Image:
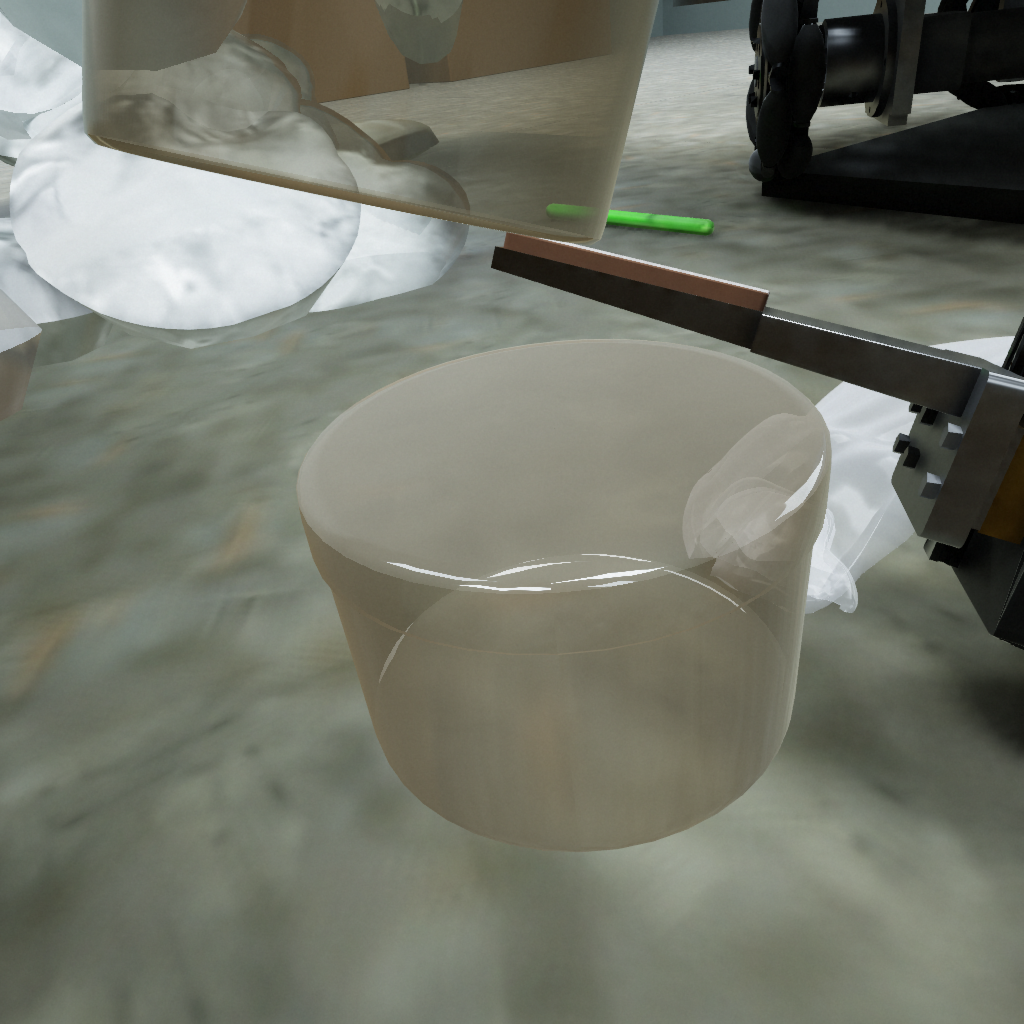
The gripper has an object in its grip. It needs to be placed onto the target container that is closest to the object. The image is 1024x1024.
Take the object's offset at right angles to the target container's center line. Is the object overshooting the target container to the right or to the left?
left

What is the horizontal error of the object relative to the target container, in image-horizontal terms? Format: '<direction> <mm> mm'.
left 28.8 mm

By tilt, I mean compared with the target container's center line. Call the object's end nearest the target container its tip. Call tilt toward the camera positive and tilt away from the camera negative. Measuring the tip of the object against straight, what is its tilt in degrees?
+10°

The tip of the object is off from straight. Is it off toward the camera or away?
toward

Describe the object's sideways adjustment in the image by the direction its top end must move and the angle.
Left, 18°

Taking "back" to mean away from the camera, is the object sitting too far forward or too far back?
too far back
